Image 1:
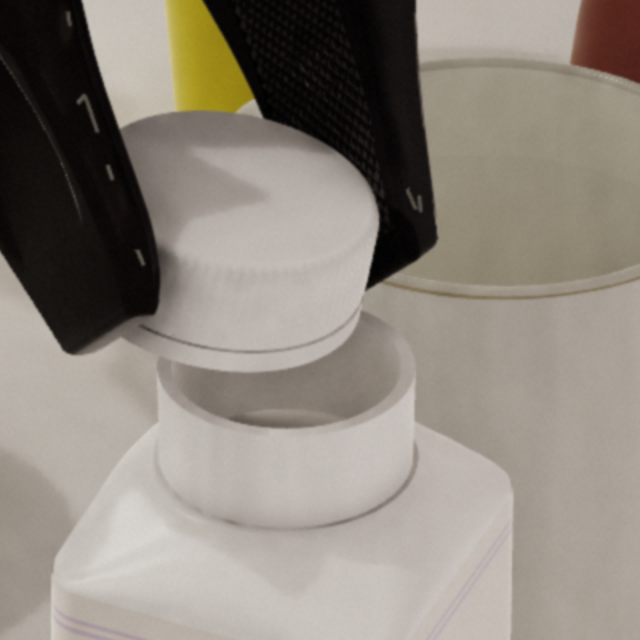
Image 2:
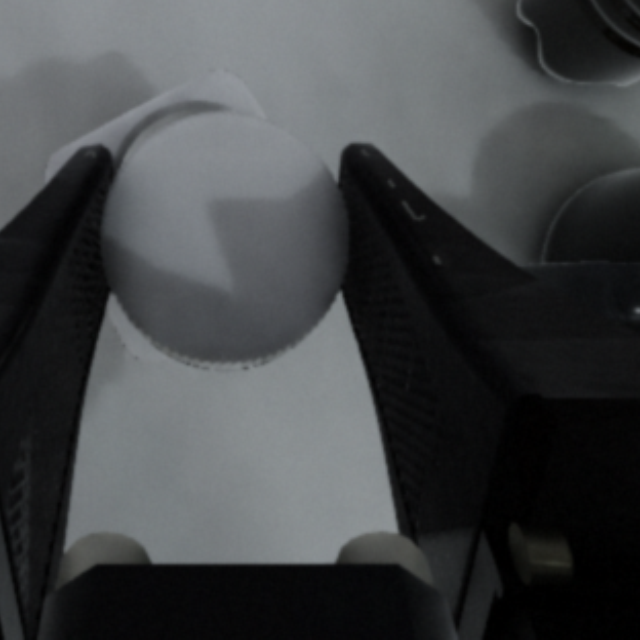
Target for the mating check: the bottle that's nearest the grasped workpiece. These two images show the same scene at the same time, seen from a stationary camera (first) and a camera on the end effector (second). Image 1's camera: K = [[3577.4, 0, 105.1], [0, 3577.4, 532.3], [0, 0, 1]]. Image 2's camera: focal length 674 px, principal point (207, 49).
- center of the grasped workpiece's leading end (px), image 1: (215, 283)
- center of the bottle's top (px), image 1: (286, 364)
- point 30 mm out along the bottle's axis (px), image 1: (287, 180)
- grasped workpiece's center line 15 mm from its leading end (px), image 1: (233, 196)
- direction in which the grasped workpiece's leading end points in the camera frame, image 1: [-0.14, 0.77, 0.62]
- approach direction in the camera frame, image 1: [0.03, 0.82, 0.58]
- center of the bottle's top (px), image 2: (198, 187)
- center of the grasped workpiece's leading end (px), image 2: (223, 246)
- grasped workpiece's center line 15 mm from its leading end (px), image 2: (224, 227)
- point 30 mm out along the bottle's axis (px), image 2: (215, 161)
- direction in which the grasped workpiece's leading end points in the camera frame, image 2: [0.01, 0.47, 0.88]
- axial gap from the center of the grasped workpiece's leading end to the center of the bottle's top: 8.9 mm
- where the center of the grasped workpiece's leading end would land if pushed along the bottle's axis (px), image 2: (218, 249)
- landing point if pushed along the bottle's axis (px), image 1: (216, 336)
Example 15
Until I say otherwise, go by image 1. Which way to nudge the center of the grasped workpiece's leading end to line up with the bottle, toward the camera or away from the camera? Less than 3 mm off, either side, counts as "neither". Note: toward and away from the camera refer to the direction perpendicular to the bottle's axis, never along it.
toward
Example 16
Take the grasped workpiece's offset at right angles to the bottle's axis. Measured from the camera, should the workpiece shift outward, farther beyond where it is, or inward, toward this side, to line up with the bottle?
Inward
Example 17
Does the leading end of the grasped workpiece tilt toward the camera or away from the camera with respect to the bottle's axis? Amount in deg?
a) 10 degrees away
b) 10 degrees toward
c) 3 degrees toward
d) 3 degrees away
d
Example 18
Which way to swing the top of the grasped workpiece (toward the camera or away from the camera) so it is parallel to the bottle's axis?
away
